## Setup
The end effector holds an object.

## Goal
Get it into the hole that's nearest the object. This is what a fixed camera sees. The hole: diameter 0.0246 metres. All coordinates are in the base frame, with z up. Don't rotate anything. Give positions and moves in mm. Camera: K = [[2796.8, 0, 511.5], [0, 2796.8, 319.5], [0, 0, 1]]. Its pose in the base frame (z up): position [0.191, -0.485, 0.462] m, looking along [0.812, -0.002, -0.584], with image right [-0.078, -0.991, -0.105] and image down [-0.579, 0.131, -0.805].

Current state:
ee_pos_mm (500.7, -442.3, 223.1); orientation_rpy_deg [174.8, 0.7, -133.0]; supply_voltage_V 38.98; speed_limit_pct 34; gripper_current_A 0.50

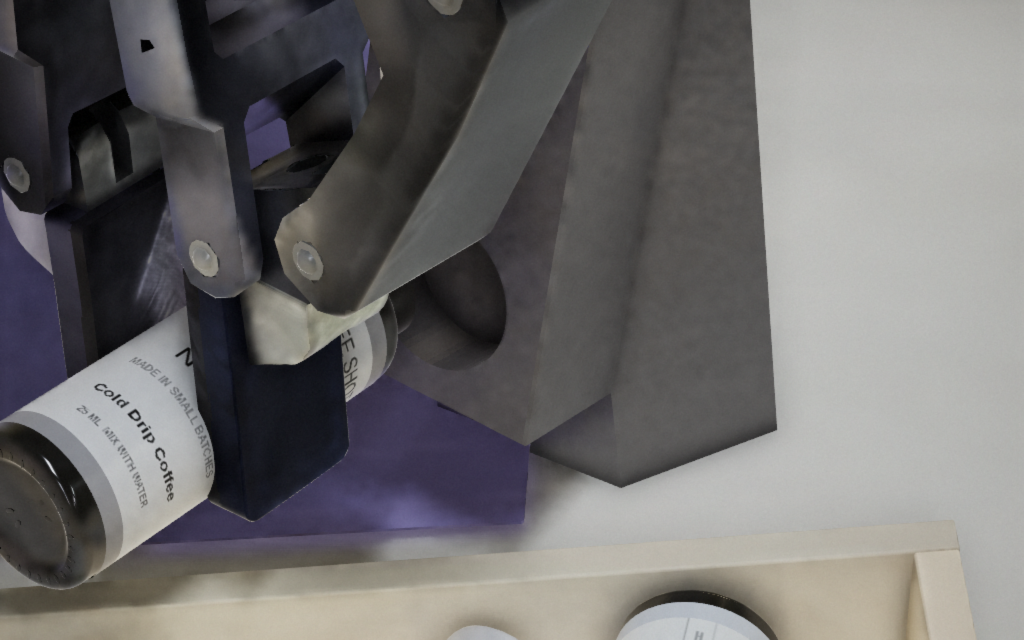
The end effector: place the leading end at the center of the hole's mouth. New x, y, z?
(503.1, -451.5, 218.6)
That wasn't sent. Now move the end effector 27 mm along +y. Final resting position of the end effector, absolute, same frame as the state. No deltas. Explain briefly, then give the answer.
Now at (500.7, -442.3, 223.1)
Move by (0.0, 27.0, 0.0)
x: 500.7 + 0.0 = 500.7
y: -442.3 + 27.0 = -415.3
z: 223.1 + 0.0 = 223.1
So: (500.7, -415.3, 223.1)
